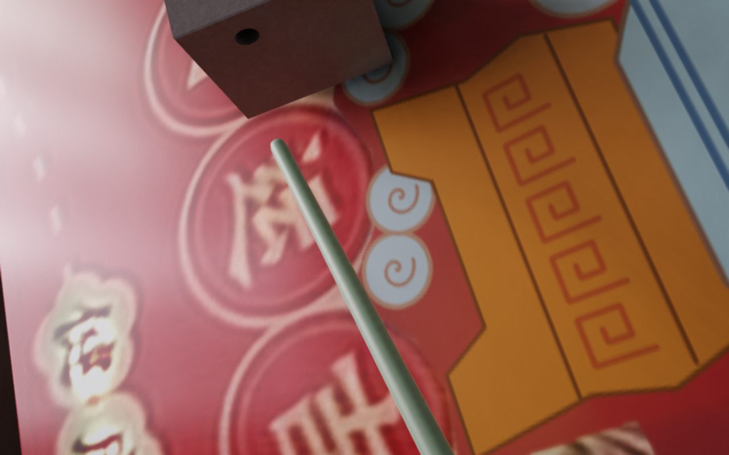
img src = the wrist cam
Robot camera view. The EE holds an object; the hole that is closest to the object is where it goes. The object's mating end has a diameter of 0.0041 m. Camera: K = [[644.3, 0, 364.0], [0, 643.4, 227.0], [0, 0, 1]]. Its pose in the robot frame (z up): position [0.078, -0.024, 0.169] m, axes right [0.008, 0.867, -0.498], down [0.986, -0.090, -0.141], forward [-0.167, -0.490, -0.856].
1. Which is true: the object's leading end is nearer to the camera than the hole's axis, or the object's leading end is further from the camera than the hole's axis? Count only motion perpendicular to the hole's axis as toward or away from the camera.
Nearer
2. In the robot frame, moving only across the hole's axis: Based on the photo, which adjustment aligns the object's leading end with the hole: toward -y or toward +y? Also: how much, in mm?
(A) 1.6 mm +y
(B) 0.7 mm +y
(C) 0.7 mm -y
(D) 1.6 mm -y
D
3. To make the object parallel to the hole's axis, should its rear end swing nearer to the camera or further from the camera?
Further
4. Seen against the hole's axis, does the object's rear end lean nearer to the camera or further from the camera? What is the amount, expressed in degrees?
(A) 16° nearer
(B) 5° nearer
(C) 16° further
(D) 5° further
A
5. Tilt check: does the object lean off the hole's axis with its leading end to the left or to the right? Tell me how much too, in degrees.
Left, 9°
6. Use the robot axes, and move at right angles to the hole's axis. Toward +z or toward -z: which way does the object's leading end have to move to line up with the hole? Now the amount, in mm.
-z, 3.1 mm
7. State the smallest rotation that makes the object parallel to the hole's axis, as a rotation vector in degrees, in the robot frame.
[-3, 8, -16]
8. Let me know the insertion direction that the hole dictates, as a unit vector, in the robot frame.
[-0.95, -0.32, 0.00]
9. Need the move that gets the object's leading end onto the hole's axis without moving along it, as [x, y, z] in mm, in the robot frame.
[0.5, -1.6, -3.1]
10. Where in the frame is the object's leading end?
(275, 142)
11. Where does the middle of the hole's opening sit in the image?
(247, 36)
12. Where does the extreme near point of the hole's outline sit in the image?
(245, 29)
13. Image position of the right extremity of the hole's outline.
(259, 33)
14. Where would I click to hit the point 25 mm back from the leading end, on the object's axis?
(314, 217)
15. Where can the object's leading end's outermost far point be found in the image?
(277, 147)
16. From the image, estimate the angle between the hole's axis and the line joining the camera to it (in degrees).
53°
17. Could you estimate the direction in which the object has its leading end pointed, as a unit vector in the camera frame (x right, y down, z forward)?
[-0.42, -0.73, 0.54]
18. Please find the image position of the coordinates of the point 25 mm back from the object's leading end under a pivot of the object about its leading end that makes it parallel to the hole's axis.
(302, 236)
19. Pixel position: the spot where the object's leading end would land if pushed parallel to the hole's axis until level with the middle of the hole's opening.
(244, 28)
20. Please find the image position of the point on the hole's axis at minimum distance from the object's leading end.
(278, 148)
